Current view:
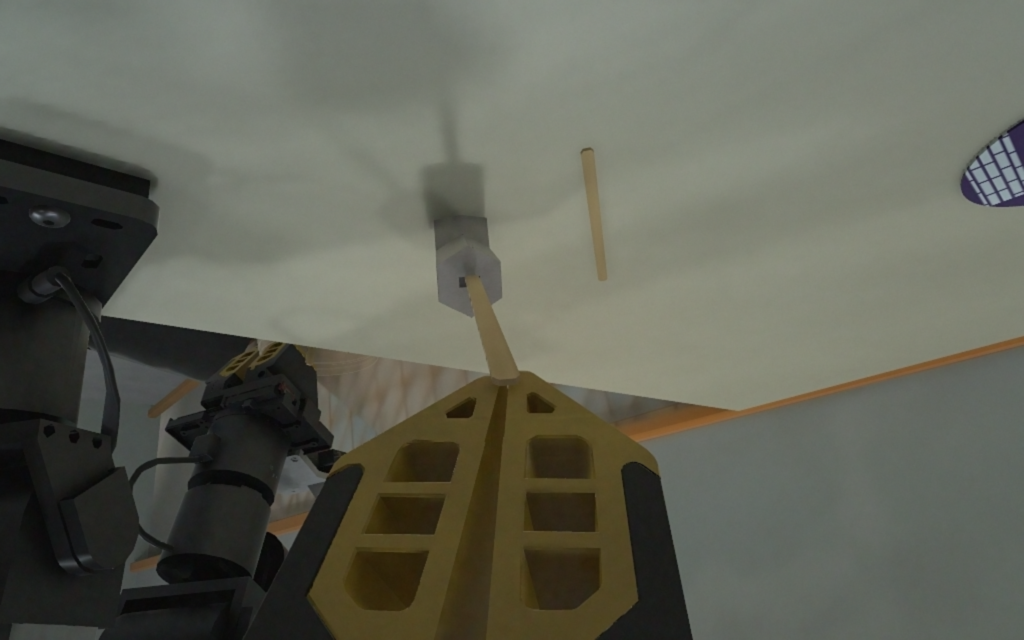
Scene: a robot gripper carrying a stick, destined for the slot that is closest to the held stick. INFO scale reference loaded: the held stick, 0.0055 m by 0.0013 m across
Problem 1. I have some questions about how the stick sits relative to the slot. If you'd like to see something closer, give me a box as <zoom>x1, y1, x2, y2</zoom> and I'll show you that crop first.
<zoom>420, 230, 520, 330</zoom>
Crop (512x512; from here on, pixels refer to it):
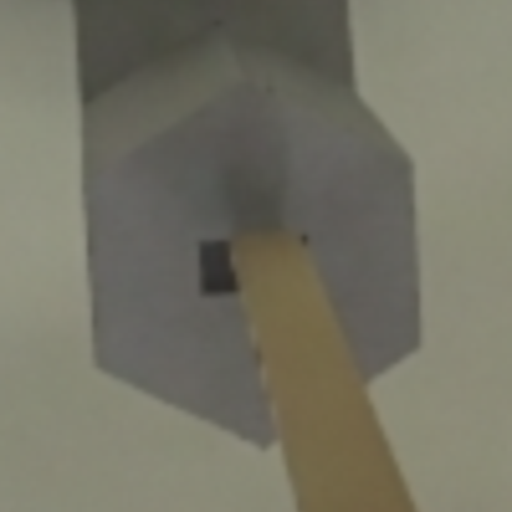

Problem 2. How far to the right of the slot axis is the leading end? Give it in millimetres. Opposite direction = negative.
0.7

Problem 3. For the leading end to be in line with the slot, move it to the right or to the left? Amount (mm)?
0.7 mm left

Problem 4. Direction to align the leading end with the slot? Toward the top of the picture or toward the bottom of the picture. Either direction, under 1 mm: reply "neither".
down
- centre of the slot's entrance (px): [254, 265]
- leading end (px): [264, 241]
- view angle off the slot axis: 9 degrees
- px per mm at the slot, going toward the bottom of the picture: 12.8
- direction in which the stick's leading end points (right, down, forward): [-0.11, -0.21, 0.97]

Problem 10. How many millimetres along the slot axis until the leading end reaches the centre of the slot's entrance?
Can't tell exactly from nearly end-on: probably 0 to 8 mm. A look from the side would help.
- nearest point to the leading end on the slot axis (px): [255, 268]
